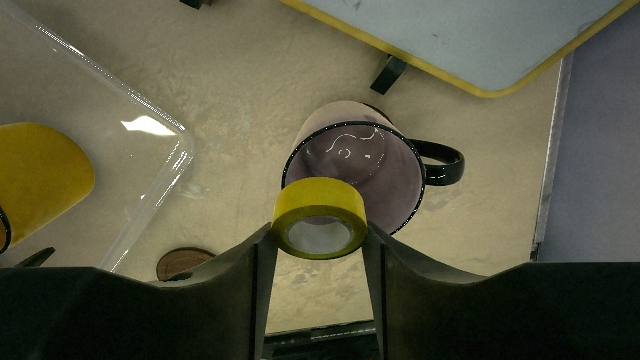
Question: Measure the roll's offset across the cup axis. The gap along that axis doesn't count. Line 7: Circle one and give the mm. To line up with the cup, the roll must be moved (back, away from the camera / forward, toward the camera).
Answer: Back, away from the camera, 6 mm

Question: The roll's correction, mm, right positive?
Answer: 20 mm

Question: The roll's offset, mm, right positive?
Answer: -20 mm

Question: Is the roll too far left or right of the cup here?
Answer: left

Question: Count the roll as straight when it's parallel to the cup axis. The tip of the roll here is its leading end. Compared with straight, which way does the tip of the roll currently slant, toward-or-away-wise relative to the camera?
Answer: Toward the camera
